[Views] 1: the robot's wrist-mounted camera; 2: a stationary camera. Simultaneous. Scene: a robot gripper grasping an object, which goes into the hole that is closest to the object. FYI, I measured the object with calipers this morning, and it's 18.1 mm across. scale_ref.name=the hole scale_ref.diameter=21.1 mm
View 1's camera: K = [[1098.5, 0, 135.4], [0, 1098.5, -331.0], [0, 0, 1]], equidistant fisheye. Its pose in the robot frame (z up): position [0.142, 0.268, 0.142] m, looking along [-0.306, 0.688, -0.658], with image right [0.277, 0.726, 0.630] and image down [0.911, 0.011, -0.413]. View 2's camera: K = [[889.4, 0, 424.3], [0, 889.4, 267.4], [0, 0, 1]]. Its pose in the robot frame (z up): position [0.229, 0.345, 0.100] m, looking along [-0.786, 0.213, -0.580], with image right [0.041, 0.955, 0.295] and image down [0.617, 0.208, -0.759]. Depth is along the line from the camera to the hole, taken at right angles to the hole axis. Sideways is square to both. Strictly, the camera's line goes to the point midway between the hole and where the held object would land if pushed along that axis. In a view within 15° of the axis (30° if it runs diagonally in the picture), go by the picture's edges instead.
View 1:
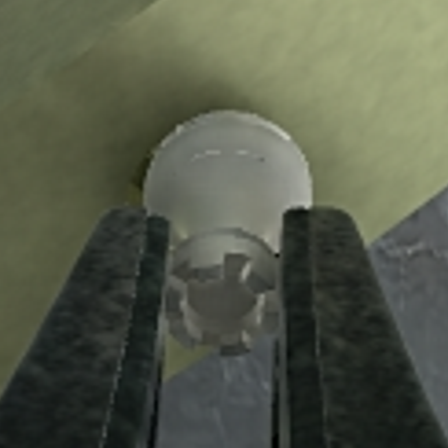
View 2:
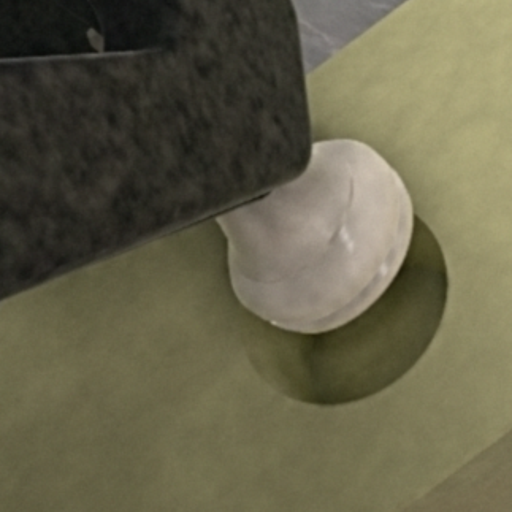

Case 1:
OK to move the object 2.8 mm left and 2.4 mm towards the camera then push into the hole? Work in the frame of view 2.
Not yet. Tilt the object's rear end 8° right and 15° towards the camera, pivoting on its leading end. Then make that move, and slide it straight in.

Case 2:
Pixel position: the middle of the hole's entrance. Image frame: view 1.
(218, 195)

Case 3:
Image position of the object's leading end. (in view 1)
(228, 179)

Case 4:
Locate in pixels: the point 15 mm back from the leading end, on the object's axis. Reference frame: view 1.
(225, 243)

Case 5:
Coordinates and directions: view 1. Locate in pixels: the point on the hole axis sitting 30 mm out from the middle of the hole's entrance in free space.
(295, 354)

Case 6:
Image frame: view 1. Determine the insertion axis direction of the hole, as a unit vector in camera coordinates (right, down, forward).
[-0.17, -0.08, 0.98]

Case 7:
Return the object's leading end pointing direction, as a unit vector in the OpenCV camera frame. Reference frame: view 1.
[0.10, 0.01, 1.00]

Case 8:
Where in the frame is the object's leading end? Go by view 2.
(337, 248)

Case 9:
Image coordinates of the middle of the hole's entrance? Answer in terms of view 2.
(340, 295)

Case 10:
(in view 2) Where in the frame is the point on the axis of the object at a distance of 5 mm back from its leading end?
(303, 223)

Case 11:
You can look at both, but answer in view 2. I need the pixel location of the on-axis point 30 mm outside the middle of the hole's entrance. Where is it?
(165, 122)

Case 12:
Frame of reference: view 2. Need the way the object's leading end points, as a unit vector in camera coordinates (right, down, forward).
[0.54, 0.44, 0.72]

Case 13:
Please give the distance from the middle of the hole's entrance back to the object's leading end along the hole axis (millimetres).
2.5

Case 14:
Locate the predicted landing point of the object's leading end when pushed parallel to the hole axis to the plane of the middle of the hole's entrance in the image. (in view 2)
(347, 259)

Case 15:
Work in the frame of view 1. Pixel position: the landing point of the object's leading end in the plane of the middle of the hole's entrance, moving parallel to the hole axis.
(222, 168)

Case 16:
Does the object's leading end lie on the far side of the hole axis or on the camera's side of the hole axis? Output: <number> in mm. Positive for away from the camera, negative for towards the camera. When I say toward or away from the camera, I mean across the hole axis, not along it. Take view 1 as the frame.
-3.2

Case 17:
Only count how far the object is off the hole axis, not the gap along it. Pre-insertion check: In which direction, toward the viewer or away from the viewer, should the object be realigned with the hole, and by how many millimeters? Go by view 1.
Away from the viewer, 3.2 mm
